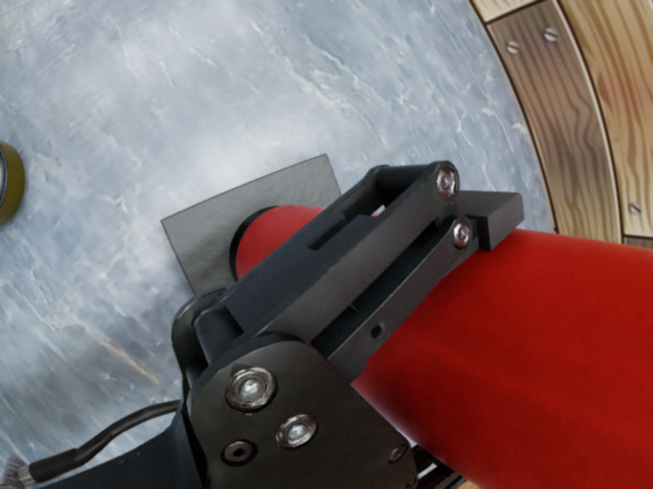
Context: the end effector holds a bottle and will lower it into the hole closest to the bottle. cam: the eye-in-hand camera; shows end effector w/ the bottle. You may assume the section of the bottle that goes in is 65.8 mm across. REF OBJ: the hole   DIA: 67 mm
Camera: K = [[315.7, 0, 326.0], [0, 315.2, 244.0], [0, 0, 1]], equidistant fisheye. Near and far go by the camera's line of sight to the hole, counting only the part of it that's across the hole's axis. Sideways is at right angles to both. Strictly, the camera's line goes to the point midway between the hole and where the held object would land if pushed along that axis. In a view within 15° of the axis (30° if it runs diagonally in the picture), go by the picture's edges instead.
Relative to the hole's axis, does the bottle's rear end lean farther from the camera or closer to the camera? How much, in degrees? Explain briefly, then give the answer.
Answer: If it were straight, the bottle would be seen about 19° from end-on
It's seen about 27° from end-on
Its rear end leans 27 - 19 = 8° farther from the camera, so its leading end points closer to the camera
=> 8° farther
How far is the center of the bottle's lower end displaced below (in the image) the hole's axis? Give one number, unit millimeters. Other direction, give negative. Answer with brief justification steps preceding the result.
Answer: Leading end at [287, 259], hole at [279, 256]
Gap along the axis ≈ 20.2 mm
Pushed straight in, it lands at [278, 255]
Its miss has a component of 0.5 px up in the image
Scale that way ≈ 1.51 px/mm
Offset = 0.5 / 1.51 = 0.3 mm
=> -0.3
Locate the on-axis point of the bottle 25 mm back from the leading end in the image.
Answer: [306, 268]
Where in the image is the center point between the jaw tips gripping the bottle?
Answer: [496, 323]
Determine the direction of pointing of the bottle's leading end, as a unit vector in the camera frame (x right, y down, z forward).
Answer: [-0.52, -0.14, 0.84]
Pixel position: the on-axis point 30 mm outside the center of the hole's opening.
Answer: [293, 263]
